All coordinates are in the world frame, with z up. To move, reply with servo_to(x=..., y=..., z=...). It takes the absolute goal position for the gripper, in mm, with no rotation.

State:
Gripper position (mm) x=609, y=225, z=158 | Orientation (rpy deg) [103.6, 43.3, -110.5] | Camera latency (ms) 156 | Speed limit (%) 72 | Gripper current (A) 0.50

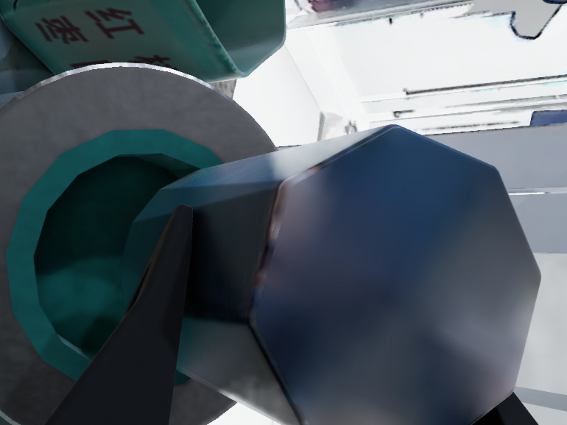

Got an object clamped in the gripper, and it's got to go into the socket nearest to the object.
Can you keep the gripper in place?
servo_to(x=609, y=225, z=158)
